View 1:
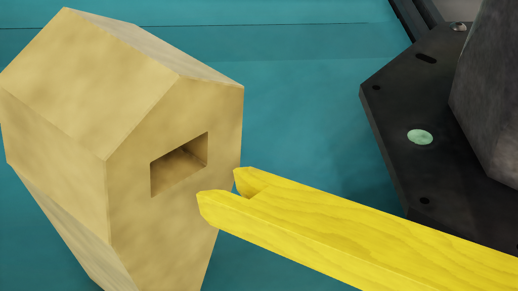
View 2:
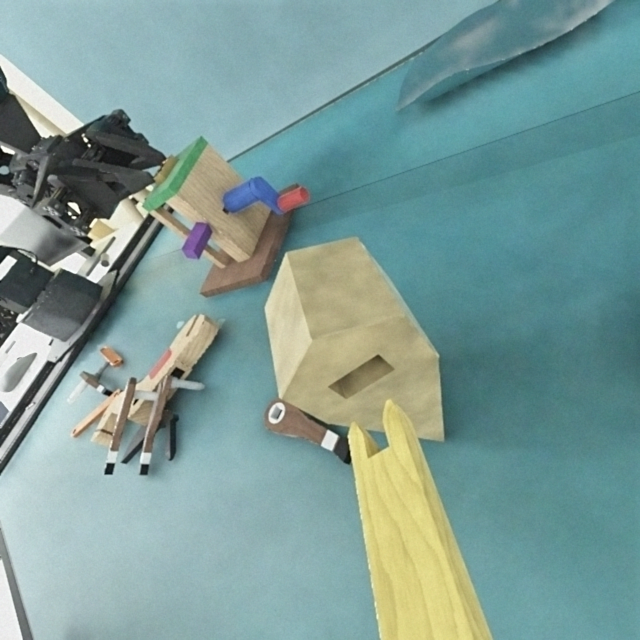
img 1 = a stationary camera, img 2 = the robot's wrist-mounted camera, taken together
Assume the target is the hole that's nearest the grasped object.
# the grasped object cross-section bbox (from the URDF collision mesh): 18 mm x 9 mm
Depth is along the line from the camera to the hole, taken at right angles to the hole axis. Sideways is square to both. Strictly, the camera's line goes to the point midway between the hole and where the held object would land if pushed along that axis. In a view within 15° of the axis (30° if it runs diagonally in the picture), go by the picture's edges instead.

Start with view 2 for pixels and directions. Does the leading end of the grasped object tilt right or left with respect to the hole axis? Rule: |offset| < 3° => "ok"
right
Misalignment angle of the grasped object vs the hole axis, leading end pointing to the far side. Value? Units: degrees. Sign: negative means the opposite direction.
14
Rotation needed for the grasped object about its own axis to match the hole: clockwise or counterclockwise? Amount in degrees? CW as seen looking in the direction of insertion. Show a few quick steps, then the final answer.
Across its leading end, its midline runs from (356, 428) to (397, 403)
Matched to the hole, that would run from (355, 428) to (397, 403)
So it's rolled about 2° counterclockwise
Answer: clockwise, 2°
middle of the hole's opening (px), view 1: (179, 164)
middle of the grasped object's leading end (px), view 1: (218, 190)
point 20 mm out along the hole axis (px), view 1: (229, 198)
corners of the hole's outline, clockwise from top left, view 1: (149, 162), (208, 130), (207, 165), (150, 198)
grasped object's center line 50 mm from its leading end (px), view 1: (365, 247)
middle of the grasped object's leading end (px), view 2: (376, 416)
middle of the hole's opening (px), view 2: (361, 377)
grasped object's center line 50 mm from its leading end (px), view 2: (426, 607)
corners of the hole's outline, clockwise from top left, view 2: (327, 386), (378, 353), (395, 369), (346, 399)
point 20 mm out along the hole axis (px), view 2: (381, 427)
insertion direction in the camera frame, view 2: [-0.22, -0.66, 0.72]
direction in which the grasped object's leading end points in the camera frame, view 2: [-0.06, -0.51, 0.86]
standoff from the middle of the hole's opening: 15.7 mm
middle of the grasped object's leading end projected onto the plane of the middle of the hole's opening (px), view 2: (361, 378)
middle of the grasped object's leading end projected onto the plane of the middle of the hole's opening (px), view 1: (179, 164)
